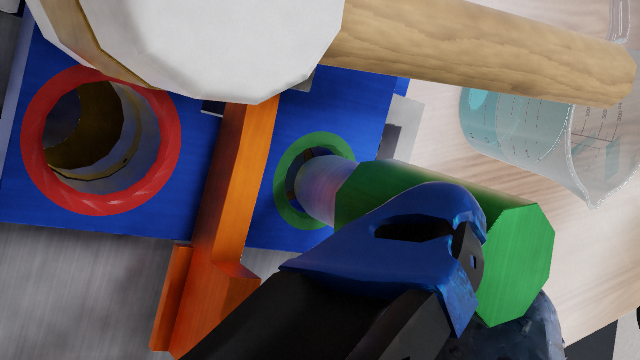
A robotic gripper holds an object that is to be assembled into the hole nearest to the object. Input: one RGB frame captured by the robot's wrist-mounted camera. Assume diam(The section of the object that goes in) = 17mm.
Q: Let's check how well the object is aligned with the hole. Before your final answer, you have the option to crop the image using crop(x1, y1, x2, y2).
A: crop(200, 90, 390, 280)
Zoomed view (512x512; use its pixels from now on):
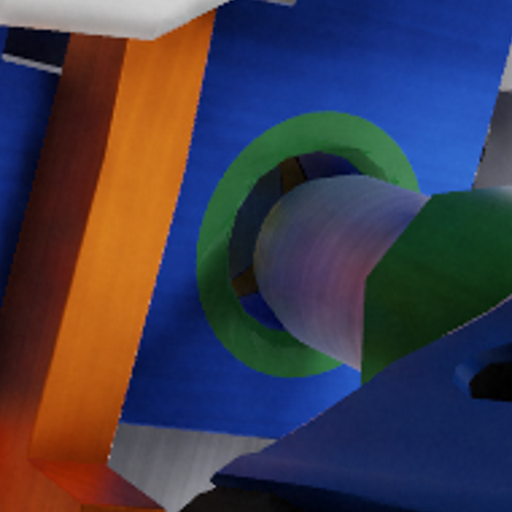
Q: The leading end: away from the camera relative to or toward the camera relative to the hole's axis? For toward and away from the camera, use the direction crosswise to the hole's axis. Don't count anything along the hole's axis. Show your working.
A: Leading end at (315, 250), hole at (314, 246)
Gap along the axis ≈ 2.5 mm
Pushed straight in, it lands at (301, 244)
Its miss has a component of 13.0 px toward the camera
Scale that way ≈ 8.15 px/mm
Offset = 13.0 / 8.15 = 1.6 mm
Answer: Toward
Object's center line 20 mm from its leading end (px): (441, 303)
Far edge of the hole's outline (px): (386, 276)
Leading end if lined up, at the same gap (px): (329, 252)
